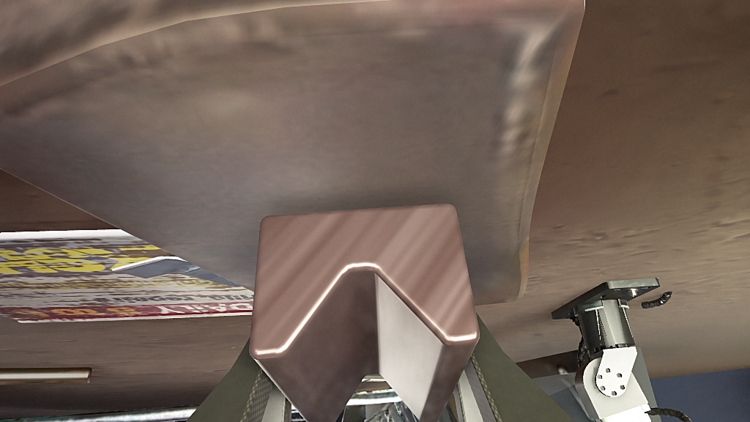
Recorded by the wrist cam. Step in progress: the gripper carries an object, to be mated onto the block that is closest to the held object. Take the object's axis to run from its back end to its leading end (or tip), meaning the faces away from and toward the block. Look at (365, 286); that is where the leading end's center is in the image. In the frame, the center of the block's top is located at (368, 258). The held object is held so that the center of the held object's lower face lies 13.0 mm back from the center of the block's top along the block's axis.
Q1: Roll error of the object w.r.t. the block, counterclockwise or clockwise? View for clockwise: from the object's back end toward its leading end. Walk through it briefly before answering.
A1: Across its leading end, its midline runs from (293, 291) to (438, 281)
Matched to the block, that would run from (297, 297) to (437, 274)
So it's rolled about 12° clockwise
Final answer: clockwise

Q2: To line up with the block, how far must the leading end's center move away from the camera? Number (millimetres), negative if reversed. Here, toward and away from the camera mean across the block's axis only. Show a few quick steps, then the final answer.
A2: Leading end at (365, 286), block at (368, 258)
Gap along the axis ≈ 13.0 mm
Pushed straight on, it lands at (363, 251)
Its miss has a component of 7.4 px closer to the camera
Scale that way ≈ 0.84 px/mm
Offset = 7.4 / 0.84 = 8.8 mm
Final answer: 8.8

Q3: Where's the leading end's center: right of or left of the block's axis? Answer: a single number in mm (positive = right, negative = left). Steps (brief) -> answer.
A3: Leading end at (365, 286), block at (368, 258)
Gap along the axis ≈ 13.0 mm
Pushed straight on, it lands at (363, 251)
Its miss has a component of 4.2 px left
Scale that way ≈ 2.67 px/mm
Offset = 4.2 / 2.67 = 1.6 mm
Final answer: -1.6

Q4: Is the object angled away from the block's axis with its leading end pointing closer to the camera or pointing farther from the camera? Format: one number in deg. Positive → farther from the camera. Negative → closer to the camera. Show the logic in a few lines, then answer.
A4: If it were straight, the object would be seen about 76° from end-on
It's seen about 65° from end-on
Its back end leans 76 - 65 = 11° closer to the camera, so its leading end points farther from the camera
Final answer: 11

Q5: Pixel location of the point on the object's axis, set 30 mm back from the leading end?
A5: (370, 373)

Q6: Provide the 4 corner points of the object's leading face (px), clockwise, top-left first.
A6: (260, 213), (454, 200), (428, 329), (312, 337)

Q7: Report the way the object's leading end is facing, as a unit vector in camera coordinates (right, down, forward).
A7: [-0.06, -0.83, 0.56]

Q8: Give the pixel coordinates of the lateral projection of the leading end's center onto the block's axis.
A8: (370, 292)

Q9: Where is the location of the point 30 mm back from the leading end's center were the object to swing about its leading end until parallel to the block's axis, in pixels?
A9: (370, 375)

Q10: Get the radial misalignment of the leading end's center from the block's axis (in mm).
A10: 8.9 mm
